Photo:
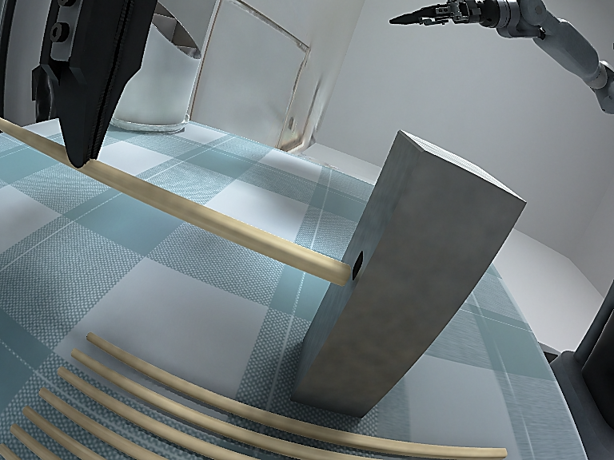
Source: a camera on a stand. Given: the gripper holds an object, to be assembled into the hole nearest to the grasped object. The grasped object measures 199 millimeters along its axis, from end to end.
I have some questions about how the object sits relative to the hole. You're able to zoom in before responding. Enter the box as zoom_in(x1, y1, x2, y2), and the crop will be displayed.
zoom_in(220, 200, 390, 370)
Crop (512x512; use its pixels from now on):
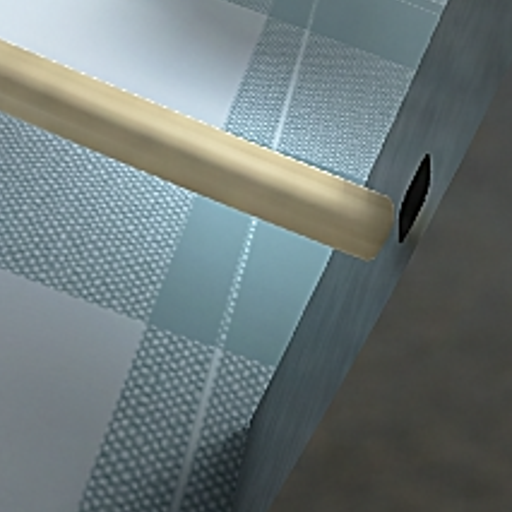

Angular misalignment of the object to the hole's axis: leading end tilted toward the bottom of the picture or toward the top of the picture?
down

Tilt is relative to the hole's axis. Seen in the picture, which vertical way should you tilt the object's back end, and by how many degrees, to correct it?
Down, 2°

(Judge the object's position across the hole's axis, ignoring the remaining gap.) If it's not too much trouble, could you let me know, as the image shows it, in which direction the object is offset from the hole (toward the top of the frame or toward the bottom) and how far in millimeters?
Toward the bottom of the frame, 4 mm

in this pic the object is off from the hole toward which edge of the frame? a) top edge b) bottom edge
b
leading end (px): (383, 230)
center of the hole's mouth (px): (414, 198)
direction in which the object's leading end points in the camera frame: [0.92, 0.38, 0.07]
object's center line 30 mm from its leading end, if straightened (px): (92, 126)
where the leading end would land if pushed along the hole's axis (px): (400, 236)
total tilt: 4 degrees
